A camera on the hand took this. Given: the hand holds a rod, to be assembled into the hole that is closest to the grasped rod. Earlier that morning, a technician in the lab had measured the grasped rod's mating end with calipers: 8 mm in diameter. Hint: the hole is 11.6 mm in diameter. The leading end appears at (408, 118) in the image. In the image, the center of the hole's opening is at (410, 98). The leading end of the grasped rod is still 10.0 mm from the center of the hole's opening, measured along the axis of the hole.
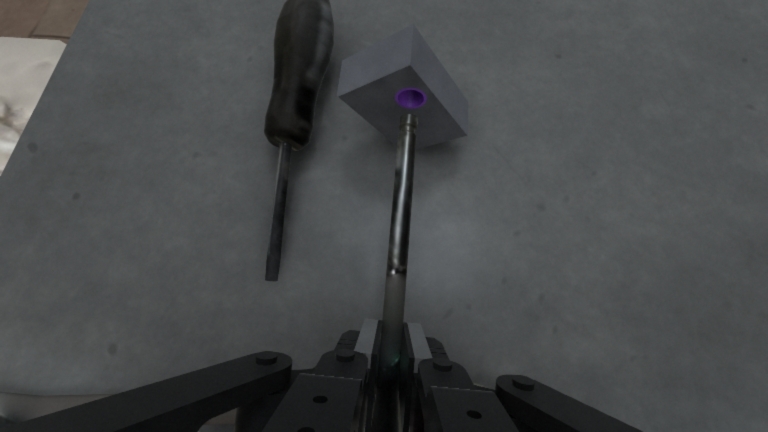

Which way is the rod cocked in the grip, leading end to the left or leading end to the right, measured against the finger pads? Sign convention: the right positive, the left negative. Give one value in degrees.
0.0

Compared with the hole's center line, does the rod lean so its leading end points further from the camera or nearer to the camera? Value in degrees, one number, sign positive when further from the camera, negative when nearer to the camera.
-3.7

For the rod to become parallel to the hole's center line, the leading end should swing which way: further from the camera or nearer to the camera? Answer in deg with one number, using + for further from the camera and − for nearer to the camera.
3.7

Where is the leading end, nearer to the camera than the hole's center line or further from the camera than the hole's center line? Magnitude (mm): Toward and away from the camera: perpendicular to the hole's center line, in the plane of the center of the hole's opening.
0 mm

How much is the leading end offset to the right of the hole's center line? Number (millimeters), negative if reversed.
0
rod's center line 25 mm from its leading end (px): (404, 170)
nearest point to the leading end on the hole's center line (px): (409, 117)
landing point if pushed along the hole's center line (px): (410, 99)
